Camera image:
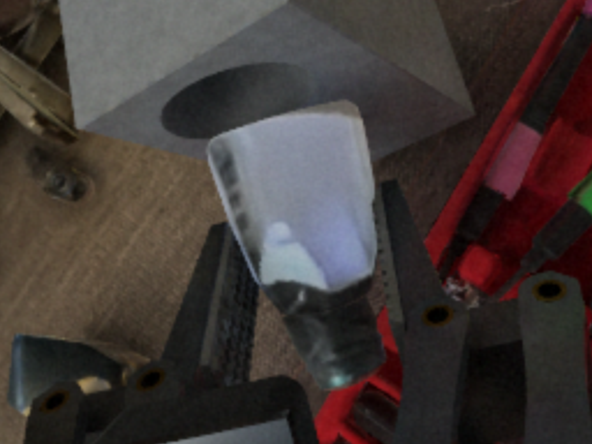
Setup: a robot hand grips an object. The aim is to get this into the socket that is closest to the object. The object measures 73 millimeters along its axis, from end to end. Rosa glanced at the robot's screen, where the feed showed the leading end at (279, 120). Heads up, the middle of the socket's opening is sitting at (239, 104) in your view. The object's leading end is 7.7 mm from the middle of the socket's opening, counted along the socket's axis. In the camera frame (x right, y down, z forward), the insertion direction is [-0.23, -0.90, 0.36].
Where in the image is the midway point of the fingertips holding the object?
(313, 241)

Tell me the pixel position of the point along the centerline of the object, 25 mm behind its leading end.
(304, 209)

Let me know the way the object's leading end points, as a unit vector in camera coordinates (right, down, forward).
[-0.27, -0.96, 0.02]

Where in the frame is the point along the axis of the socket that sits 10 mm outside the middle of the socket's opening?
(246, 137)

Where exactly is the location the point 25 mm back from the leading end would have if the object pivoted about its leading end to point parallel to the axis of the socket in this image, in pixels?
(300, 206)

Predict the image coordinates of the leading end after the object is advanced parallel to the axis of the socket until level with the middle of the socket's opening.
(273, 95)

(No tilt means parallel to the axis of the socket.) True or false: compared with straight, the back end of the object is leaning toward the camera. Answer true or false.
false

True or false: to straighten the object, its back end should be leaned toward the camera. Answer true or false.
true

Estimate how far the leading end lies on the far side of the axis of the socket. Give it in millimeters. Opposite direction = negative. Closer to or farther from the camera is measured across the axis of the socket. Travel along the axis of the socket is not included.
-0.3

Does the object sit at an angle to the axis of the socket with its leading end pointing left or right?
Left

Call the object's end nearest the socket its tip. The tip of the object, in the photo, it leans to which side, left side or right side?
left
